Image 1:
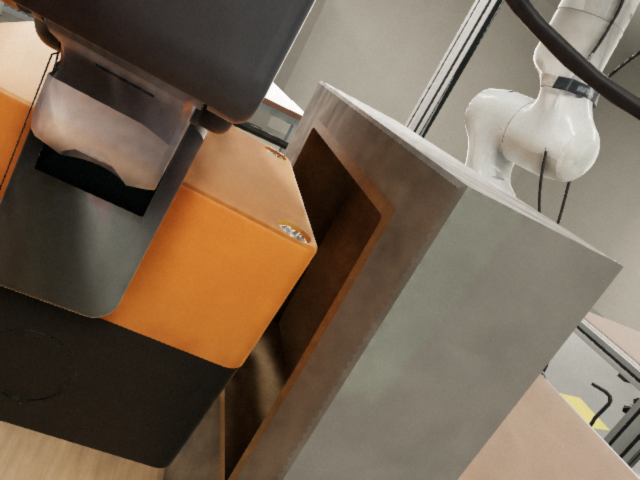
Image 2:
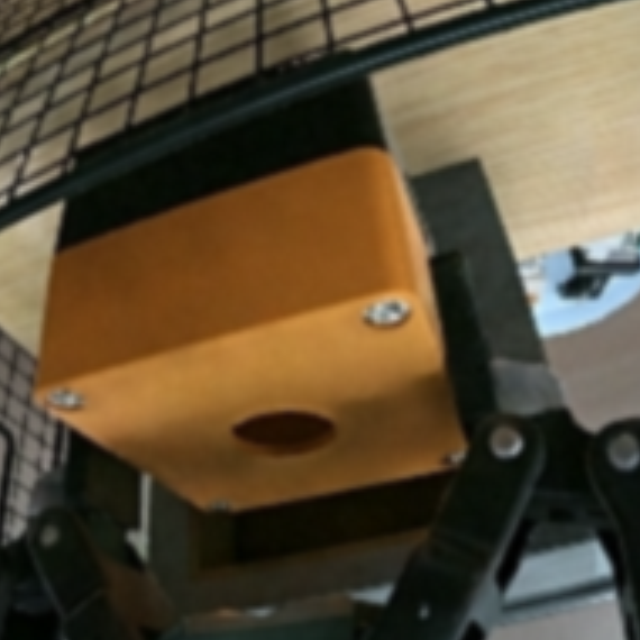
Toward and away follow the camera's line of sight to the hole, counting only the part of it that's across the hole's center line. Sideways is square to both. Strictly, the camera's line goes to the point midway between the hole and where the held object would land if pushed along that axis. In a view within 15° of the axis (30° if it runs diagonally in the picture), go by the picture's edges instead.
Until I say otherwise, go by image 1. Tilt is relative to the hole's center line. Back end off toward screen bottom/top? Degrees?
Toward screen top, 4.9°
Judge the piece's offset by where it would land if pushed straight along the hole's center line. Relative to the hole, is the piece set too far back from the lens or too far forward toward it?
Too far back from the lens, 8.1 mm.
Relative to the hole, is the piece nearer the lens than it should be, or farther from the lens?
Farther
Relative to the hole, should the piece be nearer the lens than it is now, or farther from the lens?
Nearer
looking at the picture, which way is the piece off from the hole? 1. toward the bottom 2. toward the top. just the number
1
